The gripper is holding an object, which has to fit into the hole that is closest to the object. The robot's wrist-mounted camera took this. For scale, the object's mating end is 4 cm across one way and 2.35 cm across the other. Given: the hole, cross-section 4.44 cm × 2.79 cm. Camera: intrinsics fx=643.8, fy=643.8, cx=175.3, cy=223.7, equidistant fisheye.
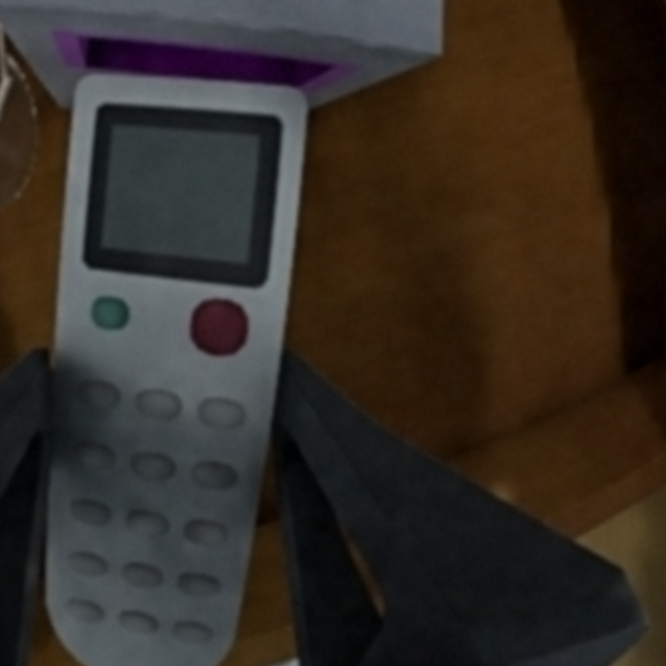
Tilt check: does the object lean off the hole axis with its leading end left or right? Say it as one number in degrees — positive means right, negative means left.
+0.3
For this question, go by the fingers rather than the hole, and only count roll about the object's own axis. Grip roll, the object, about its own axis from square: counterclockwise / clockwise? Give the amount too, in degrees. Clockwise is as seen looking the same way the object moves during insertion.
counterclockwise, 11.8°
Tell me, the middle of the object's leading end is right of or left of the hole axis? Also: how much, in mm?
right, 0.3 mm
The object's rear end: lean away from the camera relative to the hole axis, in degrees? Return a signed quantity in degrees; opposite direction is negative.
-0.3
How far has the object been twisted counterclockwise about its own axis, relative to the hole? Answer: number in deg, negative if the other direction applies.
+15.3
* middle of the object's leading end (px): (199, 91)
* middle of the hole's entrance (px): (200, 64)
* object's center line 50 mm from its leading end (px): (174, 356)
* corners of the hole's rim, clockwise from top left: (77, 35), (337, 65), (294, 89), (85, 67)
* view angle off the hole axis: 78.4°
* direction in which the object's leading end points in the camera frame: [0.09, -0.99, -0.04]
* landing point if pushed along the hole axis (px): (201, 64)
